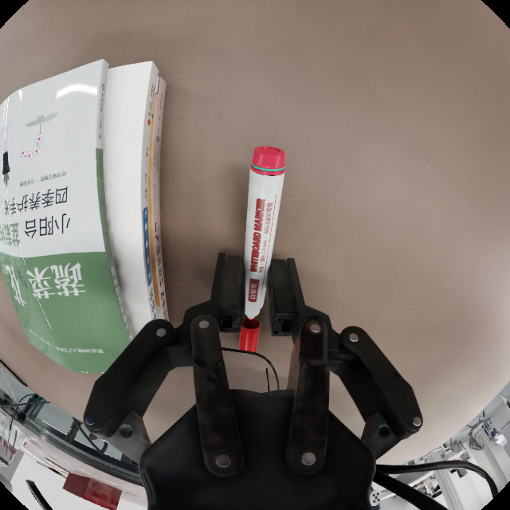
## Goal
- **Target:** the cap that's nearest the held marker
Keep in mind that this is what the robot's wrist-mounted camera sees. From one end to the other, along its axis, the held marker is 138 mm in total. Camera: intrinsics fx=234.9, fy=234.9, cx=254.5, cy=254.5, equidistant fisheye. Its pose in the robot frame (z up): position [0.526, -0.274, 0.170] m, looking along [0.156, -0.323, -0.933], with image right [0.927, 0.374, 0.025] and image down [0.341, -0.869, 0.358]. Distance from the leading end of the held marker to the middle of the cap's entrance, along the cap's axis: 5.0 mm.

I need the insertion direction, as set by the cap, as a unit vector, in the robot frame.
[0.28, -0.96, 0.00]
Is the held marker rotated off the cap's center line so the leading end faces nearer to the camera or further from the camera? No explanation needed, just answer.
Further
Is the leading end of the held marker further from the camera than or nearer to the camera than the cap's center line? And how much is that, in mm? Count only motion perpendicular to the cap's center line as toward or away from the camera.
1 mm nearer
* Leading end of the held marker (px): (250, 319)
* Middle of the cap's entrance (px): (250, 323)
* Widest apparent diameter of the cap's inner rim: 16 px
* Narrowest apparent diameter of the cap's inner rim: 10 px
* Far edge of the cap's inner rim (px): (251, 319)
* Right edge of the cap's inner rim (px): (258, 324)
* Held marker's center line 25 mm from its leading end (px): (252, 301)
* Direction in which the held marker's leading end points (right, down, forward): [-0.08, 0.74, 0.67]
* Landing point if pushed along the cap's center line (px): (250, 324)
